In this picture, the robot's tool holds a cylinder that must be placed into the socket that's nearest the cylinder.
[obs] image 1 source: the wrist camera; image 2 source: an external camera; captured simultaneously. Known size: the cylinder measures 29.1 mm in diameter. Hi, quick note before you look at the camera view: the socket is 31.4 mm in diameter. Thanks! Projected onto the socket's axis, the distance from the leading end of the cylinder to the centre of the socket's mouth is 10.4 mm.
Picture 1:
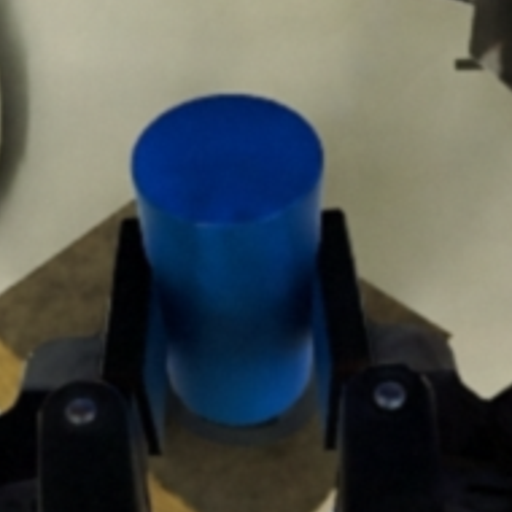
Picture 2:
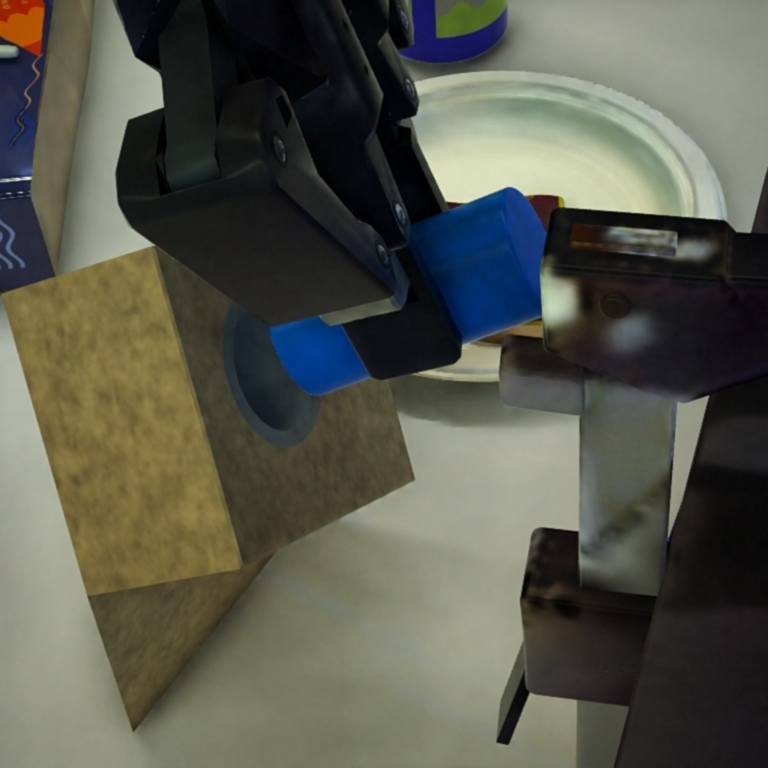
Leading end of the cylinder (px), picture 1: (239, 364)
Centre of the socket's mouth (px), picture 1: (239, 367)
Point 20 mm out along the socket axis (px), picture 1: (251, 316)
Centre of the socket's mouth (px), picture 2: (273, 365)
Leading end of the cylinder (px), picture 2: (298, 337)
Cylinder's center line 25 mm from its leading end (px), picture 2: (392, 301)
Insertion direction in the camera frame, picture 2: [-0.84, 0.20, 0.50]
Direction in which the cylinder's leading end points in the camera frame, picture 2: [-0.87, 0.31, 0.39]
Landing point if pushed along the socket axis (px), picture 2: (262, 346)
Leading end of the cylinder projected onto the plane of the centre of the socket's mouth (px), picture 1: (233, 388)

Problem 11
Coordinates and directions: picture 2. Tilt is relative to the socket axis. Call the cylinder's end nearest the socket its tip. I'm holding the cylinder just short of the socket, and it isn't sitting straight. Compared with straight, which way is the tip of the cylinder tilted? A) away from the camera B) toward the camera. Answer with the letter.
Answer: B

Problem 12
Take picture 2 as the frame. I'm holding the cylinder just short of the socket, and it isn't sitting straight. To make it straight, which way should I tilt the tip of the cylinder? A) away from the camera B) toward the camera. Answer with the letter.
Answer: A

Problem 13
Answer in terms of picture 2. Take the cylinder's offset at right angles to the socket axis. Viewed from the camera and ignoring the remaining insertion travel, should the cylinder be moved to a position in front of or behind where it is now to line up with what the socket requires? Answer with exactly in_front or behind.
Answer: behind

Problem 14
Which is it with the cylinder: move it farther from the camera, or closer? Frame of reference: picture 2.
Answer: Move it farther from the camera, 2.7 mm.

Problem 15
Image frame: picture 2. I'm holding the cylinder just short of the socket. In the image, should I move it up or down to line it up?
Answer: down

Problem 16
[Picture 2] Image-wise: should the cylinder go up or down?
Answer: Down

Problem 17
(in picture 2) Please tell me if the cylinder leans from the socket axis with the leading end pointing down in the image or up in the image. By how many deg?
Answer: Down, 5 degrees

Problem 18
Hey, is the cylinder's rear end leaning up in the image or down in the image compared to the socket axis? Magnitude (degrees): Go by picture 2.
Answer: Up, 5 degrees
